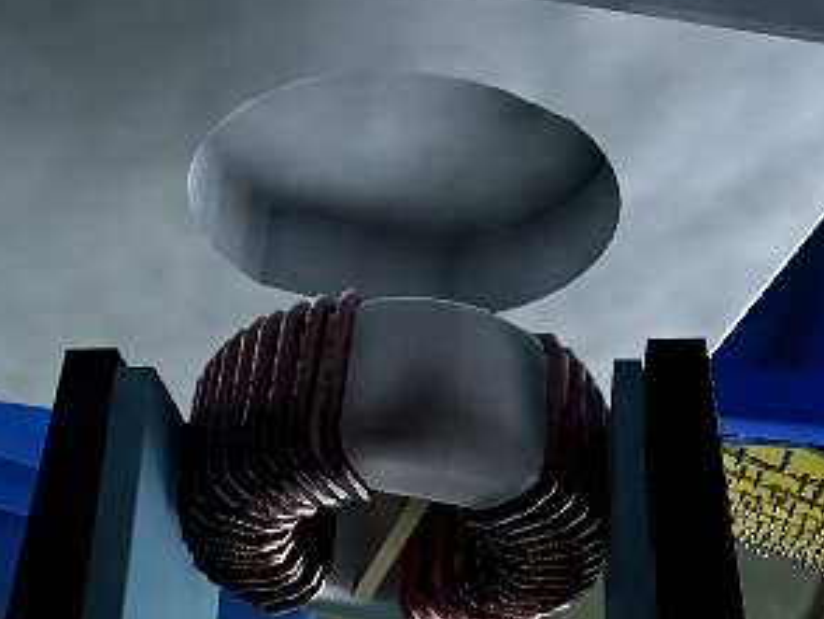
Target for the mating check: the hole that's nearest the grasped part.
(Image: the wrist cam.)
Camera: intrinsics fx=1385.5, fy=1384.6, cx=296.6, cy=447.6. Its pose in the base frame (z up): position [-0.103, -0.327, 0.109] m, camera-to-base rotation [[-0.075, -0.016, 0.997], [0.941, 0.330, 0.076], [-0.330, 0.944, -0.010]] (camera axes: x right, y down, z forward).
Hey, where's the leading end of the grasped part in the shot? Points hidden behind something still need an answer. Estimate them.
(400, 397)

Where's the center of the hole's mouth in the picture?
(401, 212)

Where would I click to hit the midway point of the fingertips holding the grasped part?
(392, 434)

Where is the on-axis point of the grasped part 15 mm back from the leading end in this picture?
(390, 545)

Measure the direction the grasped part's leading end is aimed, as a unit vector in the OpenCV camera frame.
[0.09, -0.85, 0.52]

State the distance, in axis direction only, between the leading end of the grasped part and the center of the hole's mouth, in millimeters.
20 mm

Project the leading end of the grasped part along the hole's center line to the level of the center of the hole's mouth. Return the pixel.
(413, 211)

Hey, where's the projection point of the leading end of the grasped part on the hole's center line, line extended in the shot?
(386, 398)

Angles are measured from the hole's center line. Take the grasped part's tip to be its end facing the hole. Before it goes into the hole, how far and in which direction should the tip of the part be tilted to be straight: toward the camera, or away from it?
6° toward the camera

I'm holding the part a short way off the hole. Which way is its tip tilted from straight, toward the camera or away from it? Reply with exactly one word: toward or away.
away

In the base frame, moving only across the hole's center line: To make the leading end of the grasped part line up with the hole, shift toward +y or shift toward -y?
-y

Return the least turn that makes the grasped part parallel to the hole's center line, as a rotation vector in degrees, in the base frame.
[-1, 6, -2]

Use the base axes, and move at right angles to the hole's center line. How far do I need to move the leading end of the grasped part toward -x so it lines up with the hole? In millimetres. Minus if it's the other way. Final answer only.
-1
